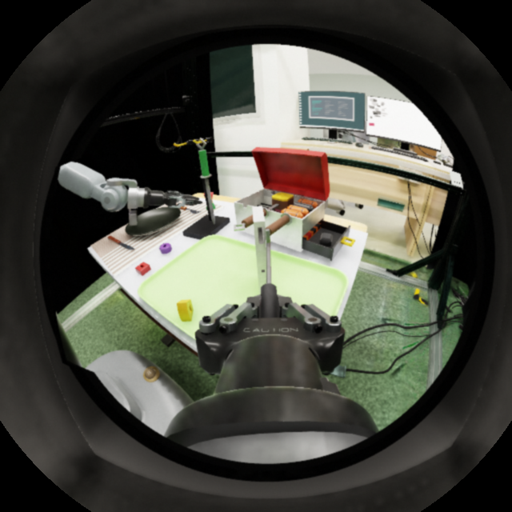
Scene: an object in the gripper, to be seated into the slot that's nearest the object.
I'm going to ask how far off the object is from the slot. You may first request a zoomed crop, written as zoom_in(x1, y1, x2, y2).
zoom_in(220, 200, 320, 300)
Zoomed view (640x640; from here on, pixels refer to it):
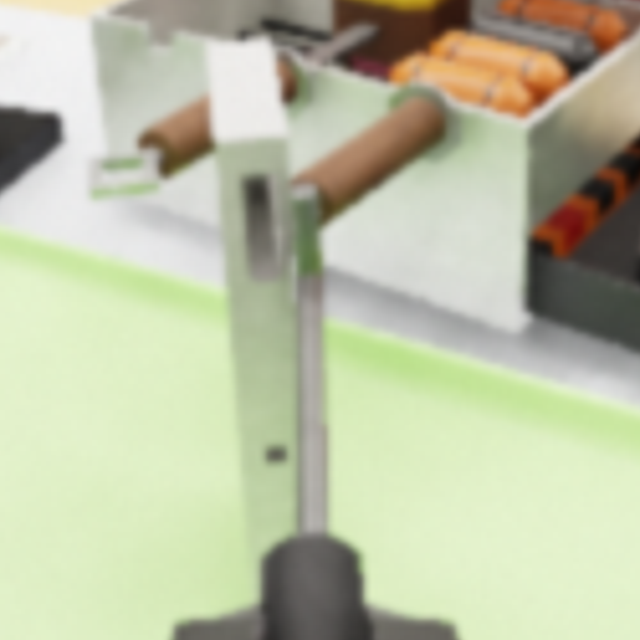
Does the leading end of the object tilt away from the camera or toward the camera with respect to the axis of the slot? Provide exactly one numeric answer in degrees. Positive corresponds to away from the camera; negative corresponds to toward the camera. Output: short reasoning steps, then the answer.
Leading end at (307, 232)
50 mm back along its center line: (309, 376)
If it were straight, that would be at (330, 360)
The difference has a component of 12.7 px away from the camera
At about 4.07 px/mm, that's 12.7 / 4.07 = 3.1 mm
Its back end leans asin(3.1 / 50) = 4° that way, so its leading end points toward the camera
Final answer: -4
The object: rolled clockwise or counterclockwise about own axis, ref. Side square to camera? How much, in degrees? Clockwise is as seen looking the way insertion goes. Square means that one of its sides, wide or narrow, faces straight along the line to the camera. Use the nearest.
Counterclockwise, 3 degrees
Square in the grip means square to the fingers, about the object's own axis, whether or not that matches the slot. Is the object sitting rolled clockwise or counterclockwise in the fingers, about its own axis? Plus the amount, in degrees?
Counterclockwise, 4 degrees
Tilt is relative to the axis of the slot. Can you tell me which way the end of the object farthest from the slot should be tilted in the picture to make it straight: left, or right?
Right
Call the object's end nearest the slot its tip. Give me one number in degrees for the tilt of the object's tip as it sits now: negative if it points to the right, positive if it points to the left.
-5°
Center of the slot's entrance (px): (262, 230)
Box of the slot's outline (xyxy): [242, 173, 281, 283]
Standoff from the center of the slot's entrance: 3.1 mm
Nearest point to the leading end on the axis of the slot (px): (263, 237)
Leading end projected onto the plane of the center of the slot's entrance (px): (306, 225)
